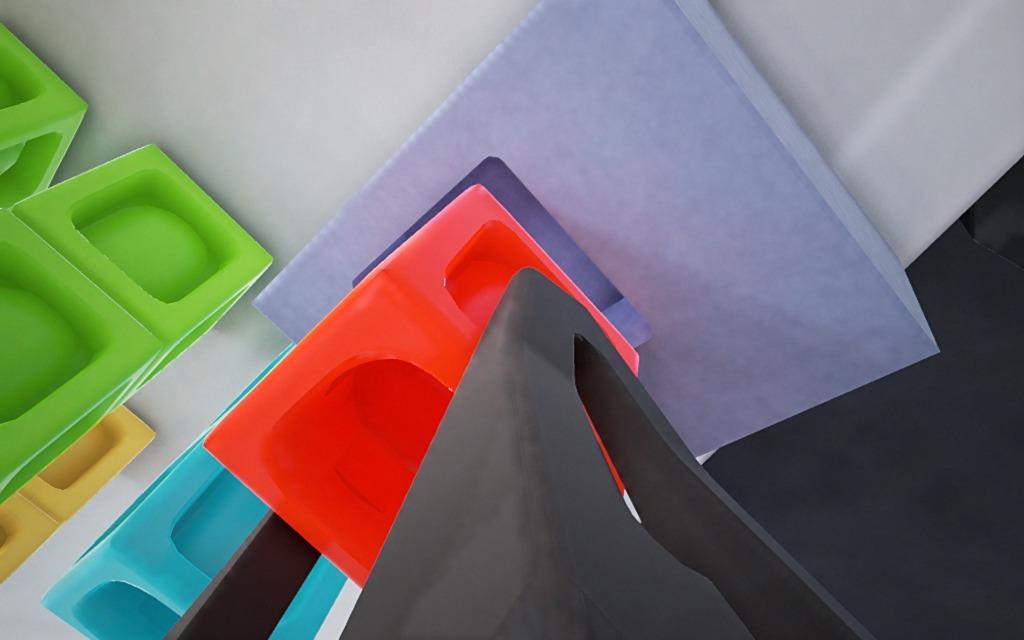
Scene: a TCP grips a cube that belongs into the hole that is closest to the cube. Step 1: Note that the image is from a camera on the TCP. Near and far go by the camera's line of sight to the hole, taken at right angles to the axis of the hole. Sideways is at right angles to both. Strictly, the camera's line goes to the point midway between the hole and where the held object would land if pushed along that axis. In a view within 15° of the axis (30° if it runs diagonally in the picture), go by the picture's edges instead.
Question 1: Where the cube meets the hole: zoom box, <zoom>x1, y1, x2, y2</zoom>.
<zoom>270, 50, 820, 600</zoom>
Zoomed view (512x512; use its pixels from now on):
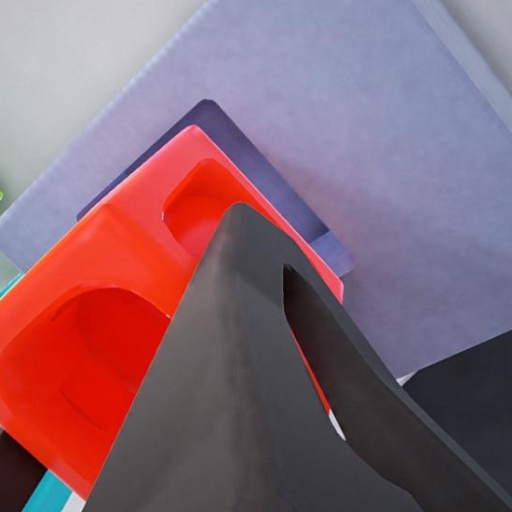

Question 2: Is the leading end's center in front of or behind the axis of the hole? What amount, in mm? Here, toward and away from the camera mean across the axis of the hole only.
Behind, 2 mm

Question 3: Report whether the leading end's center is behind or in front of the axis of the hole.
Behind

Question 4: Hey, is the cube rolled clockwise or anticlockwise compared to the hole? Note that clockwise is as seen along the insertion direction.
Anticlockwise

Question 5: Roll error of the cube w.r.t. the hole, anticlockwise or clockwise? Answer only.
Anticlockwise

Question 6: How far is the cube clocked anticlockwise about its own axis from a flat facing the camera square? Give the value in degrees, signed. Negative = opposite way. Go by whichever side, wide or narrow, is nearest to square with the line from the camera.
-17

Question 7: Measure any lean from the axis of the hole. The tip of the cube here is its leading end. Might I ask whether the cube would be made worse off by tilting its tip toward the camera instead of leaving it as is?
No

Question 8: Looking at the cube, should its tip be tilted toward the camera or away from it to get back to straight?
toward

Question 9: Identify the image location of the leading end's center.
[197, 267]

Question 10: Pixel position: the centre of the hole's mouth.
[208, 240]

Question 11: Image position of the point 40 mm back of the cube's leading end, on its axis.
[128, 382]

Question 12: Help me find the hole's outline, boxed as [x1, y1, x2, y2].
[72, 93, 361, 352]

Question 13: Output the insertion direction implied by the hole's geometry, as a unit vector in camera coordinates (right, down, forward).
[0.27, -0.53, 0.80]

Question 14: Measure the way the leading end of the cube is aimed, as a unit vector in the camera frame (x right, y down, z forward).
[0.22, -0.42, 0.88]

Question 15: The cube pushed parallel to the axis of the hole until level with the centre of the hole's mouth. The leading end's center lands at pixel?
[207, 249]
